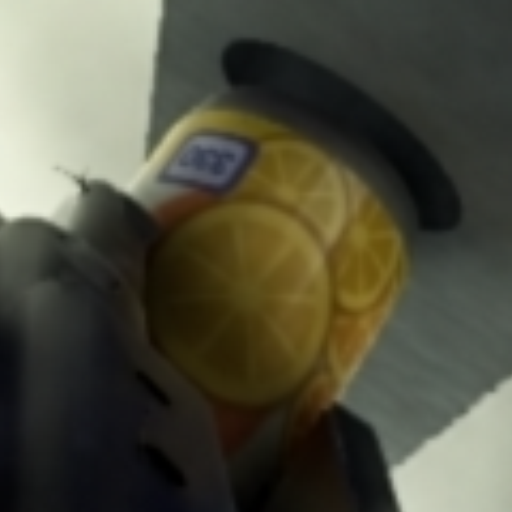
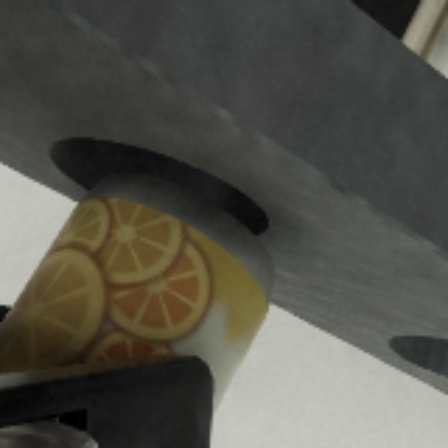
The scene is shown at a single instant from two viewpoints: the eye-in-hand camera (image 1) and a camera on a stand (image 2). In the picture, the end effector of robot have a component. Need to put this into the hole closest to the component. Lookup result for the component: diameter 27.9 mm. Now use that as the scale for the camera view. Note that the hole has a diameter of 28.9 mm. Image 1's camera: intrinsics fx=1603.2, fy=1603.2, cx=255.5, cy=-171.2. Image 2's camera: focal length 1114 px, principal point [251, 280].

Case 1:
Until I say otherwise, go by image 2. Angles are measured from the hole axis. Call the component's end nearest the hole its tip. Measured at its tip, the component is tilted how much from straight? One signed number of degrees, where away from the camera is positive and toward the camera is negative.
+10°
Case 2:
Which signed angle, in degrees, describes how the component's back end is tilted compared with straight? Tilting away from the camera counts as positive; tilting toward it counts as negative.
-10°
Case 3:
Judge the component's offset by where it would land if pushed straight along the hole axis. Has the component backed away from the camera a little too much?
Yes
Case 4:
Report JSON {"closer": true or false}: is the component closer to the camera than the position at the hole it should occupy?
{"closer": false}
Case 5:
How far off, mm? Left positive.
-5.1 mm
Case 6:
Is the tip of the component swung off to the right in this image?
Yes.
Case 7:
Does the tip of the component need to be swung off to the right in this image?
No.
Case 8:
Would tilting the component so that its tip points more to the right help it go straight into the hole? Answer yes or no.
no
